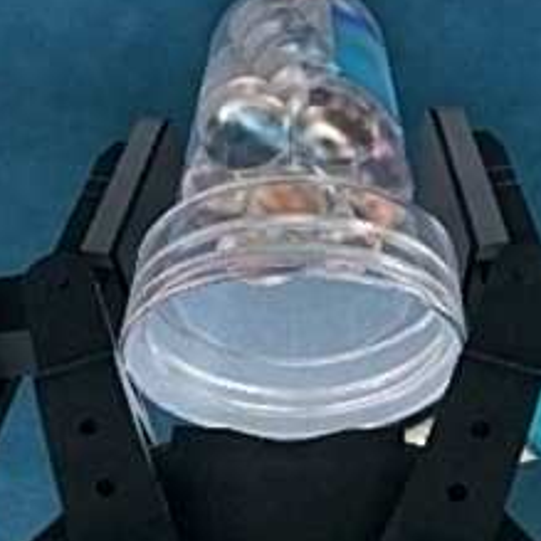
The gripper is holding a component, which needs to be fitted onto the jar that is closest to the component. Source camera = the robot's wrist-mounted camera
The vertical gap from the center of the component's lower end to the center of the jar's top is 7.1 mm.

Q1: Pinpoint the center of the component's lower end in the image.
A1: (296, 282)
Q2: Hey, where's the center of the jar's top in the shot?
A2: (293, 277)
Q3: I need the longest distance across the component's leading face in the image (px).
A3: 318 px
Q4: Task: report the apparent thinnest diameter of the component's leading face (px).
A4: 188 px
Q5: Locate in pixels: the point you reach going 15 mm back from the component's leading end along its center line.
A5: (296, 357)
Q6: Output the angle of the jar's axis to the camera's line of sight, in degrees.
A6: 39.8°
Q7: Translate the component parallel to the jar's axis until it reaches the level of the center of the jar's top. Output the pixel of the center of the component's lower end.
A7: (296, 257)
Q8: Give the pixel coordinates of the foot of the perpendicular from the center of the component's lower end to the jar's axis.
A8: (293, 302)
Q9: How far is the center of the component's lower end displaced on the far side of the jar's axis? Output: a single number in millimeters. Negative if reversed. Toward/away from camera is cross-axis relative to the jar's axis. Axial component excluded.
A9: -5
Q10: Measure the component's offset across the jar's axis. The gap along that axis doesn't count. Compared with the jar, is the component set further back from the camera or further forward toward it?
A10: Further forward
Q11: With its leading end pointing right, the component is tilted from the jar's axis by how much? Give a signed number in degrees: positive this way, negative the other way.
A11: 1.4
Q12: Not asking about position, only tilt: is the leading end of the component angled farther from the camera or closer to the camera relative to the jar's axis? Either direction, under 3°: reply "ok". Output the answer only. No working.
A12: closer
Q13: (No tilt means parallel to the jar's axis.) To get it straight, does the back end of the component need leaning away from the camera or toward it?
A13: Toward the camera
